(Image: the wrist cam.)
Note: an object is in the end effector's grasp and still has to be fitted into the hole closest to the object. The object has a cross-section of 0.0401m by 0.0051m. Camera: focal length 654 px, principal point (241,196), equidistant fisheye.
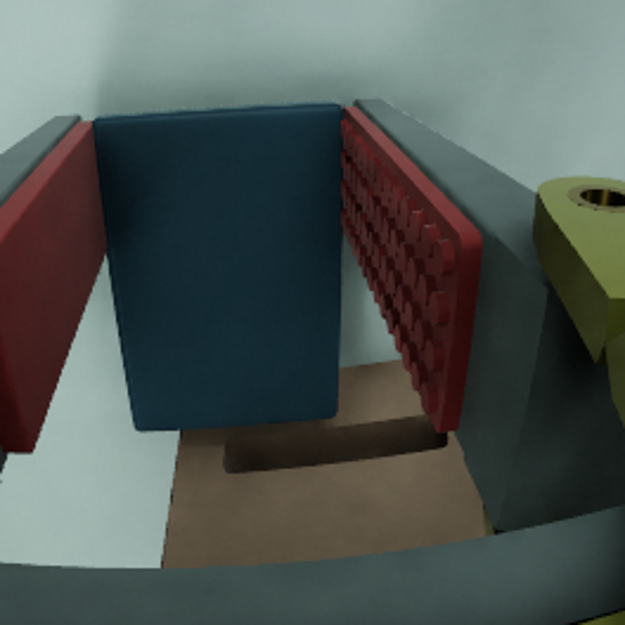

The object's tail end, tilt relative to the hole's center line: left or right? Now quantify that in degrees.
Right, 8°
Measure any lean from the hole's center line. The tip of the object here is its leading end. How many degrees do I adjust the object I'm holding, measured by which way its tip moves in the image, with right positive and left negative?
8°
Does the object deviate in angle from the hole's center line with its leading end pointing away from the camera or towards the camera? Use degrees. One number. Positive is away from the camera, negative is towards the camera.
-6
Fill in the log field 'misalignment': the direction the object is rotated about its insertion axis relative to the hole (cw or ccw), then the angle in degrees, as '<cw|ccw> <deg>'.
ccw 7
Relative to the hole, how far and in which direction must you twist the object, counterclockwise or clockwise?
Twist it 7° clockwise.
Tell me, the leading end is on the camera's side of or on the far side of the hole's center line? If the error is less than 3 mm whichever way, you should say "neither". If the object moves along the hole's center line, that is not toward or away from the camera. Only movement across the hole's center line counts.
Far side
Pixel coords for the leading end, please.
(235,421)
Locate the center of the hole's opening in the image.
(334,444)
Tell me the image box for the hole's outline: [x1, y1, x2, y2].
[222, 411, 450, 474]
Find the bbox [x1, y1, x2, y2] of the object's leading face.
[134, 405, 338, 435]
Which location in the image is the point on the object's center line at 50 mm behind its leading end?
(220,181)
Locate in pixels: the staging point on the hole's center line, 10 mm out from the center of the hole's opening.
(330,411)
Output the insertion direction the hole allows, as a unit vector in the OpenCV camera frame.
[0.18, 0.88, 0.45]
